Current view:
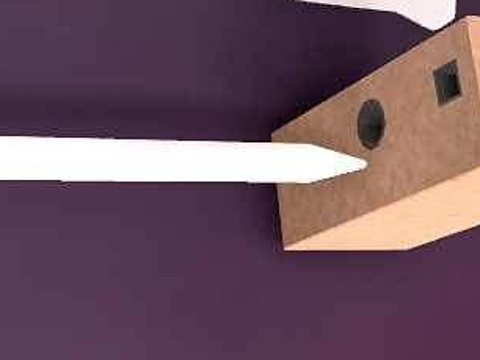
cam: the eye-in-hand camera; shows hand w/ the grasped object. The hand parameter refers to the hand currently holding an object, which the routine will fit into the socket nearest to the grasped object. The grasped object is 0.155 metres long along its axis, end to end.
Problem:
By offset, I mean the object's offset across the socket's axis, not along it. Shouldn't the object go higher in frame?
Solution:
Yes
